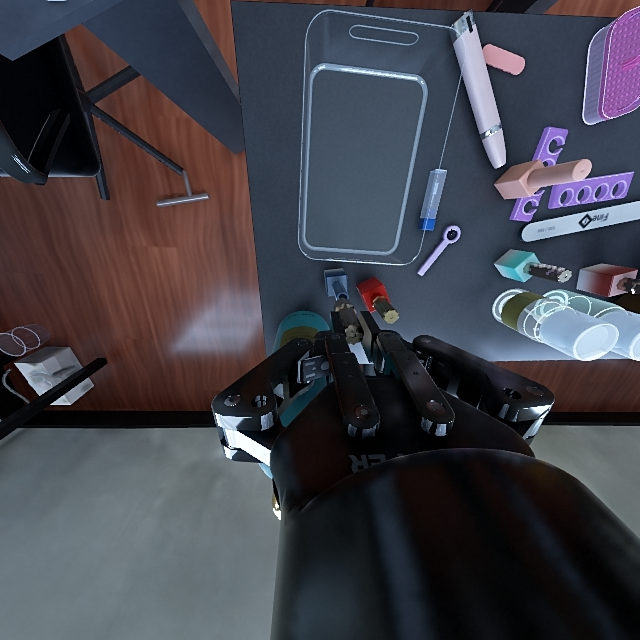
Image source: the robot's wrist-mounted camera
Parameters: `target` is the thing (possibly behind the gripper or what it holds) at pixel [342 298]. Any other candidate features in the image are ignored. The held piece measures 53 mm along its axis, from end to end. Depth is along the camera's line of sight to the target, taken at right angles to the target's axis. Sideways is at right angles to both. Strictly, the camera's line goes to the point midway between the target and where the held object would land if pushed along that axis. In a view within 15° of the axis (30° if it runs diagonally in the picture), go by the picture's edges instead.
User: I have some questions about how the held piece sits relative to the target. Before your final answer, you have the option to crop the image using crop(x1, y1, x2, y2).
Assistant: crop(280, 250, 380, 350)
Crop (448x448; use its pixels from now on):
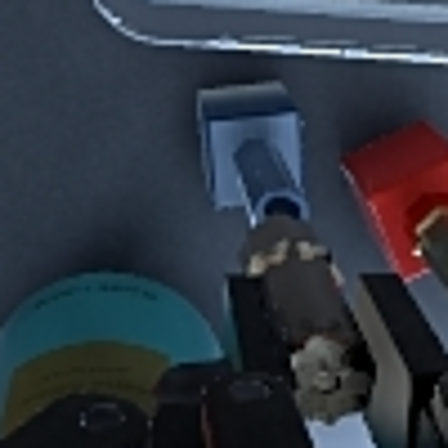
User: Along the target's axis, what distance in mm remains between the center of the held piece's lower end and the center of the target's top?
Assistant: Unclear at this size: roughly 29 to 54 mm. A closer look would settle it.
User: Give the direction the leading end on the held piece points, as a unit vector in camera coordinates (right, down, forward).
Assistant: [-0.05, -0.42, 0.90]
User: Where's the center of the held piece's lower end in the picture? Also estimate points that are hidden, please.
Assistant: [280, 253]
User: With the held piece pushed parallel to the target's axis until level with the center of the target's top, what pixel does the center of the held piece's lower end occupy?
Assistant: [260, 201]
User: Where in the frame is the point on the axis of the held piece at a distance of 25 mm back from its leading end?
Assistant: [299, 305]
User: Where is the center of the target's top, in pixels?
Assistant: [280, 217]
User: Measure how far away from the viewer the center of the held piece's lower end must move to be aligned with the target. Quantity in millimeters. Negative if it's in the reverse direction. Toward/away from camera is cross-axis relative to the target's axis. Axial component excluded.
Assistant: 5.5
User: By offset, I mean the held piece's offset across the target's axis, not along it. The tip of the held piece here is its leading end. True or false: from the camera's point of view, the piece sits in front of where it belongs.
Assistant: True
